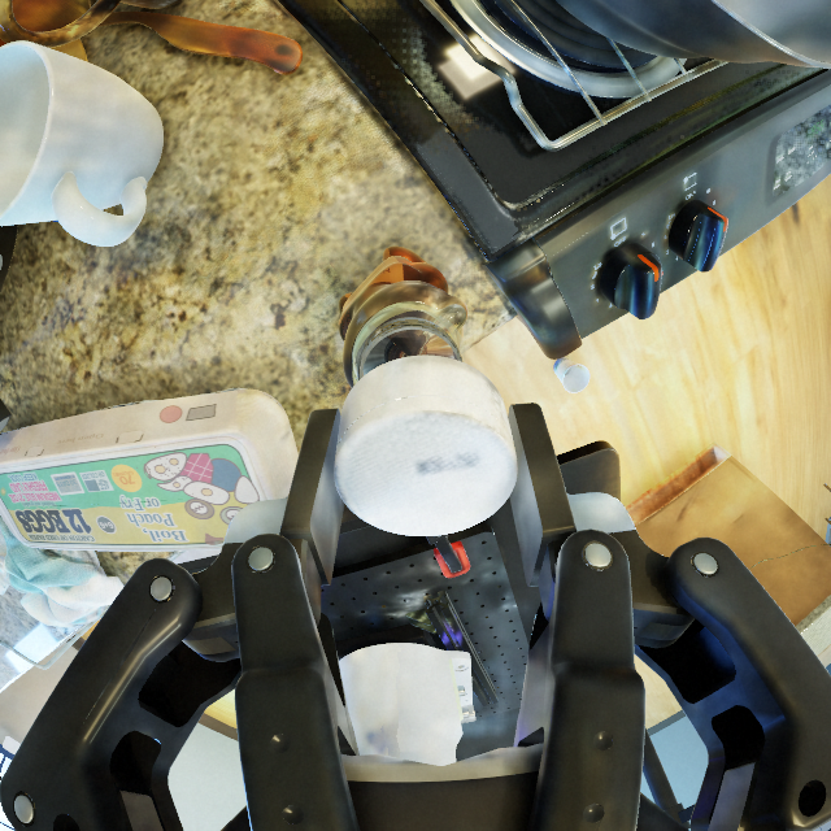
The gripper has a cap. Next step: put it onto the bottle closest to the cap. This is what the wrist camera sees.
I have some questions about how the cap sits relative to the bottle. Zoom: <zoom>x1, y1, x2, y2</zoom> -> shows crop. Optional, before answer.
<zoom>270, 220, 590, 540</zoom>
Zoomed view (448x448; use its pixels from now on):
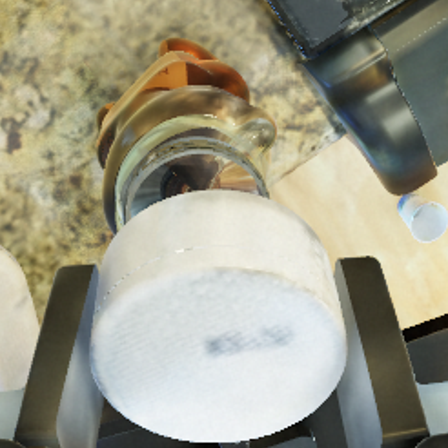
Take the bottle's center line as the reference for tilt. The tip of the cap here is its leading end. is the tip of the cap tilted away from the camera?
no
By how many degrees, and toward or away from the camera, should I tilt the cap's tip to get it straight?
10.7 degrees, away from the camera.
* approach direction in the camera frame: [-0.09, -0.44, 0.89]
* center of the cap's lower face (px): (215, 290)
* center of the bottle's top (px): (198, 220)
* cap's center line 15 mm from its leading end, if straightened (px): (226, 335)
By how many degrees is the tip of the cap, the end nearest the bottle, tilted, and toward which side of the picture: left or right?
6.9° to the right
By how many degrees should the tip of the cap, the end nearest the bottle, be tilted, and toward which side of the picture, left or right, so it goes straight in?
6.9° to the left
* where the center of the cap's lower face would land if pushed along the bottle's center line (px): (199, 221)
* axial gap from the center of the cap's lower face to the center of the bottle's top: 34 mm
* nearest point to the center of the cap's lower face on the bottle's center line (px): (215, 288)
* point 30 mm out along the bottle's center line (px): (213, 279)
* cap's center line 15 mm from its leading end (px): (218, 350)
